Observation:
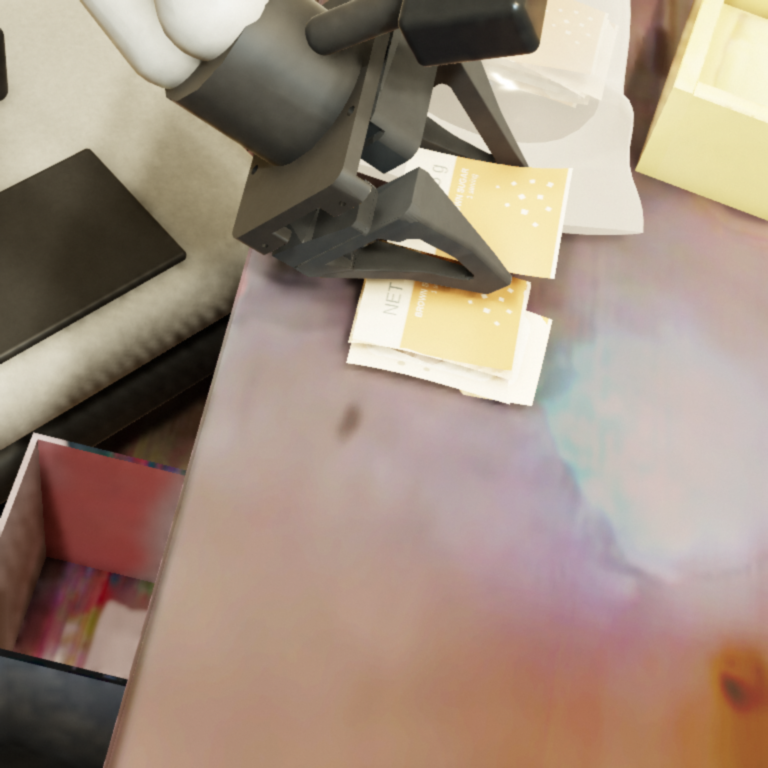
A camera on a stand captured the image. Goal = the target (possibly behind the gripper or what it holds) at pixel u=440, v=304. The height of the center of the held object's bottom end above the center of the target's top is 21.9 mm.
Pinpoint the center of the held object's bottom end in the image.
(478, 220)

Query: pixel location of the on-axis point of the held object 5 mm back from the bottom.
(480, 213)

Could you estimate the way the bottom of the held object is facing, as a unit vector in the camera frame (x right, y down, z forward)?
[-0.08, 0.48, 0.87]

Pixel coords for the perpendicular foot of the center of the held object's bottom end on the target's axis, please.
(451, 271)

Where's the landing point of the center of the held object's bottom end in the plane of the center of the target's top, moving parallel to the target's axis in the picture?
(467, 254)

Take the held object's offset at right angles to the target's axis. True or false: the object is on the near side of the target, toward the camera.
False

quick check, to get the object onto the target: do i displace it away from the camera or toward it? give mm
toward the camera, 28.4 mm

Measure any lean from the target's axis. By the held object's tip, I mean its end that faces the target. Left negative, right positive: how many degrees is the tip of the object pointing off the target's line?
3°

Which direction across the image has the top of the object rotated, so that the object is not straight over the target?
Left

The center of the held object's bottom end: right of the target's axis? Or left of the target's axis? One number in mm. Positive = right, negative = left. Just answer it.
3.9

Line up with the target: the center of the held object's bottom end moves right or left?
Left

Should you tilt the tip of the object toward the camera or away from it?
toward

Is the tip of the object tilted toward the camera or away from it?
away
